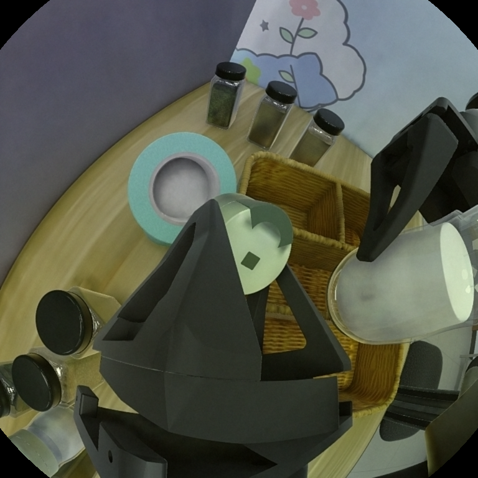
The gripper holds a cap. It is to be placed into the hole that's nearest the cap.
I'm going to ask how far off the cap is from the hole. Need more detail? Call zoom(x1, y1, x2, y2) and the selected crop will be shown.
zoom(80, 140, 270, 330)
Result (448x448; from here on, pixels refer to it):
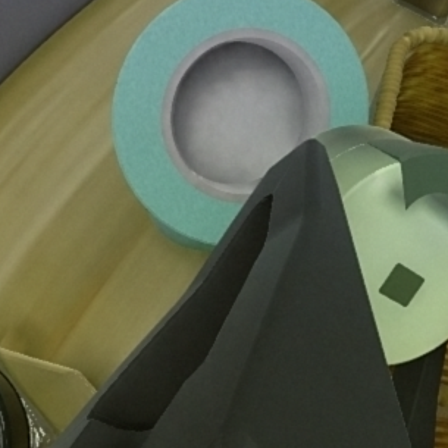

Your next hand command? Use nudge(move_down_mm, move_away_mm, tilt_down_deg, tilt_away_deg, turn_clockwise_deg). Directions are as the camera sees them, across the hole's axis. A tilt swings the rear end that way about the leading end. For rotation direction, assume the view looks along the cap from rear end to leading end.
nudge(-15.7, -19.3, -3, 1, 0)
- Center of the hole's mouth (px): [249, 116]
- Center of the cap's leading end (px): [352, 224]
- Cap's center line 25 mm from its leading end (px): [402, 262]
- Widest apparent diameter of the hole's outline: 158 px
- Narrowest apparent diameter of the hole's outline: 149 px
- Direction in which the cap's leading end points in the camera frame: [-0.45, -0.33, 0.83]
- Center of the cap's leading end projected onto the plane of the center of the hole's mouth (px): [279, 181]
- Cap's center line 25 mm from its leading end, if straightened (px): [407, 257]
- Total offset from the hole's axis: 25 mm
